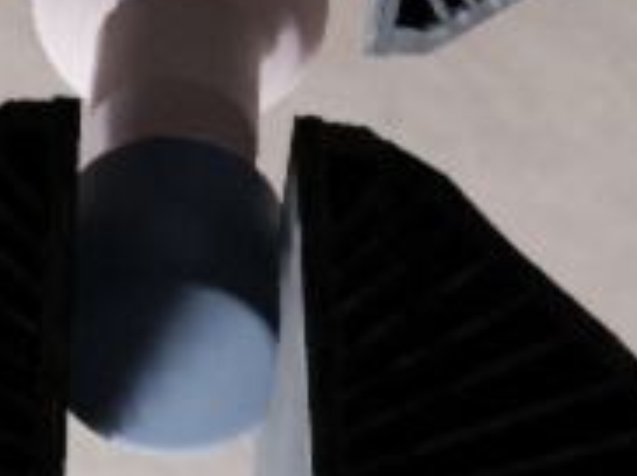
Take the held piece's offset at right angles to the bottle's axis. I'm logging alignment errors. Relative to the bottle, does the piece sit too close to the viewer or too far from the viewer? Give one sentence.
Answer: It sits too far from the viewer.

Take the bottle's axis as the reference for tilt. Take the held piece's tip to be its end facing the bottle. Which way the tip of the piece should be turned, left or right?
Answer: It should be turned to the right.

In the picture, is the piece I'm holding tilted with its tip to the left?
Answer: Yes

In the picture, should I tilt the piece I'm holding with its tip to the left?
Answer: No
